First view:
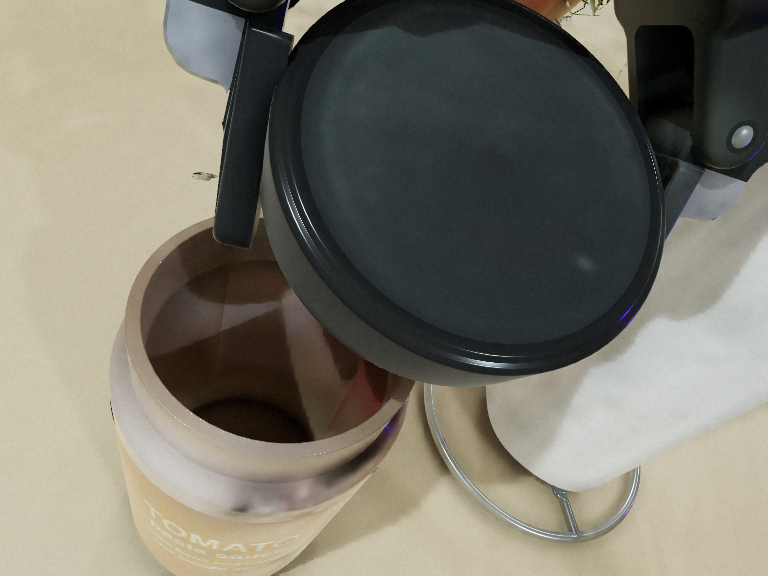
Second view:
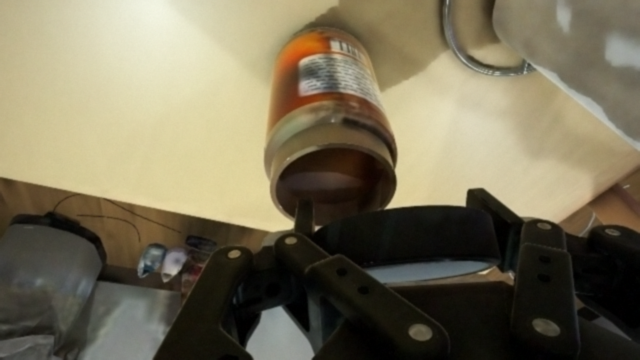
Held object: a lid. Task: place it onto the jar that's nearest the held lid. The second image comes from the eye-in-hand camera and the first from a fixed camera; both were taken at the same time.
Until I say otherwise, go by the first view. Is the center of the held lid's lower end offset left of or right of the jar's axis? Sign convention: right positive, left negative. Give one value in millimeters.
22
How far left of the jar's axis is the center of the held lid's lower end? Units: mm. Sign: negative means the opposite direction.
-22
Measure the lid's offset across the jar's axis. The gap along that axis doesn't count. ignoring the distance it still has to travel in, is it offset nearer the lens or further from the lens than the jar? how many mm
further from the lens, 16 mm
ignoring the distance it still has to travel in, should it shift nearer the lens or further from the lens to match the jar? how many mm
nearer the lens, 16 mm
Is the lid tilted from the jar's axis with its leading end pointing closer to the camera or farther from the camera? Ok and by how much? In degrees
Farther, 21.2 degrees
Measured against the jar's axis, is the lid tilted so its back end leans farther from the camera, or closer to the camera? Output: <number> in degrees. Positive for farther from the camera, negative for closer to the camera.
-21.2
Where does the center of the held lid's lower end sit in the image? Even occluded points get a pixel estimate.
(449, 200)
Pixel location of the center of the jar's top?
(287, 313)
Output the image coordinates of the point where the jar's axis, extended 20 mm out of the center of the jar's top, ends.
(304, 256)
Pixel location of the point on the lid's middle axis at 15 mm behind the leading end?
(484, 162)
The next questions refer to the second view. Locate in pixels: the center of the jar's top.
(333, 192)
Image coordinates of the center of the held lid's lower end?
(397, 232)
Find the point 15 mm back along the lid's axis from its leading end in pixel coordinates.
(402, 267)
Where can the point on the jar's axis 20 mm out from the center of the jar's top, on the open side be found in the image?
(336, 222)
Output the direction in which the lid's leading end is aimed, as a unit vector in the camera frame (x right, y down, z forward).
[-0.06, -0.92, 0.38]
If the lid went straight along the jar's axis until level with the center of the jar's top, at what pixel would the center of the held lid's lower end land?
(383, 175)
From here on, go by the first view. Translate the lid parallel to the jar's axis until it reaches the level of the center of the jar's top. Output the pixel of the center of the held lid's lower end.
(392, 301)
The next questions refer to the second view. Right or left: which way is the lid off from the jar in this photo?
It's off to the right.
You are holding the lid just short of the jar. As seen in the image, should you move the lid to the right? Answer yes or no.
No
